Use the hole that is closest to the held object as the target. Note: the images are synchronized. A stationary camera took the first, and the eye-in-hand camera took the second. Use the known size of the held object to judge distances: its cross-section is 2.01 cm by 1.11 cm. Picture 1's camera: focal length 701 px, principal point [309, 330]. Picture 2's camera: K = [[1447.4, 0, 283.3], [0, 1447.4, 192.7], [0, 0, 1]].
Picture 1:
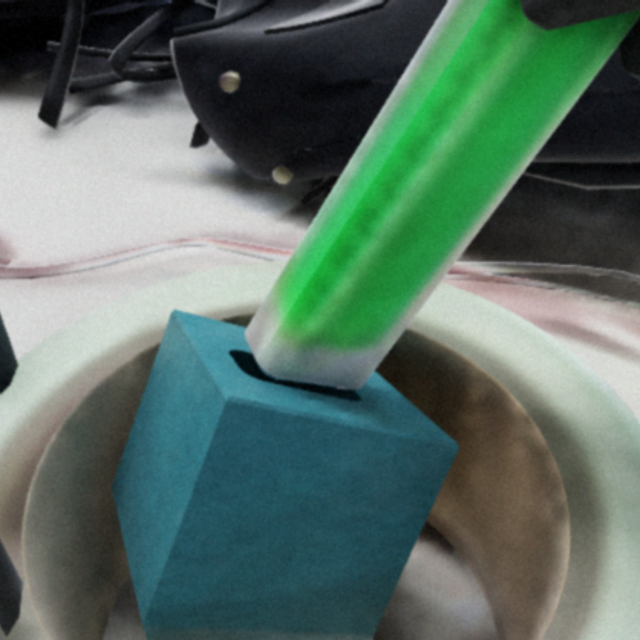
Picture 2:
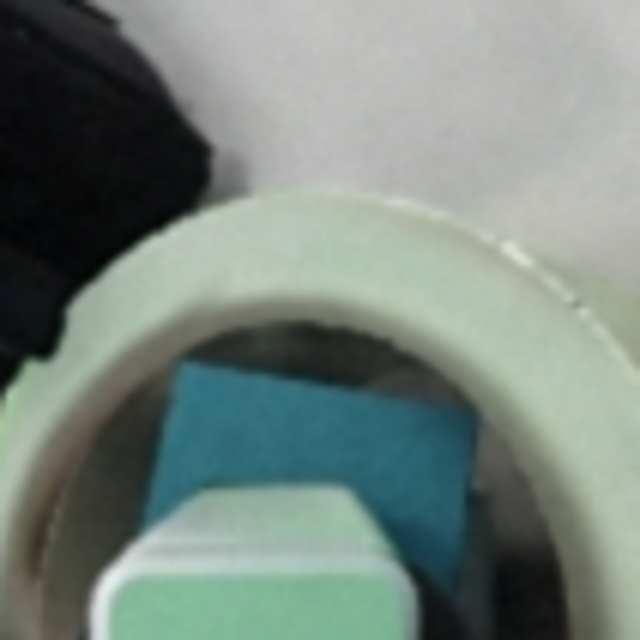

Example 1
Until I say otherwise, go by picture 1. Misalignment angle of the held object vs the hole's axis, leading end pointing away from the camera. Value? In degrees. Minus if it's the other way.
15

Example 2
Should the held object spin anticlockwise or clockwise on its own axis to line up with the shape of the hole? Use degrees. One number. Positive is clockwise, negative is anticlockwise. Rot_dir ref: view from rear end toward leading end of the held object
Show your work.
Across its leading end, its midline runs from [247, 354] to [350, 372]
Matched to the hole, that would run from [244, 346] to [354, 379]
So it's rolled about 11° anticlockwise
Answer: 11

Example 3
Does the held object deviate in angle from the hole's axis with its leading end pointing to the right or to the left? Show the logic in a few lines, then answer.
Leading end at [302, 363]
50 mm back along its center line: [502, 70]
If it were straight, that would be at [428, 41]
The difference has a component of 74.2 px to the right
At about 7.61 px/mm, that's 74.2 / 7.61 = 9.8 mm
Its rear end leans asin(9.8 / 50) = 11° that way, so its leading end points to the left
Answer: Left
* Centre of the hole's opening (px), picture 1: [296, 375]
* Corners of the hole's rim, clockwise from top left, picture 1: [224, 346], [337, 373], [368, 404], [246, 377]
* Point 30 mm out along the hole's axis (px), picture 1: [368, 190]
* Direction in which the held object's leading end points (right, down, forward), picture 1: [-0.50, 0.74, 0.45]
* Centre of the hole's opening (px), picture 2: [271, 540]
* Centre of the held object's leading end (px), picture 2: [275, 533]
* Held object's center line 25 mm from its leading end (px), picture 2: [272, 553]
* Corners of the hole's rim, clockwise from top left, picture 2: [196, 477], [365, 507], [349, 606], [175, 573]
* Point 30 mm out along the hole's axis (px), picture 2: [267, 468]
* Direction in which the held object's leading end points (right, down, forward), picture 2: [0.01, 0.15, 0.99]
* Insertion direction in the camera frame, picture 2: [0.01, 0.46, 0.89]
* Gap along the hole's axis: 1.9 mm
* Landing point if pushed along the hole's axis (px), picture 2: [275, 537]
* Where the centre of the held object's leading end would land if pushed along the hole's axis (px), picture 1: [297, 374]

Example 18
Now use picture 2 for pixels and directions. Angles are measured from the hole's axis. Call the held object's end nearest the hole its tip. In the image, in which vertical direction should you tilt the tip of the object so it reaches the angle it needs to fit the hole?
Down

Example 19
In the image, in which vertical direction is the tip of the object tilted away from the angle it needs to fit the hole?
Up
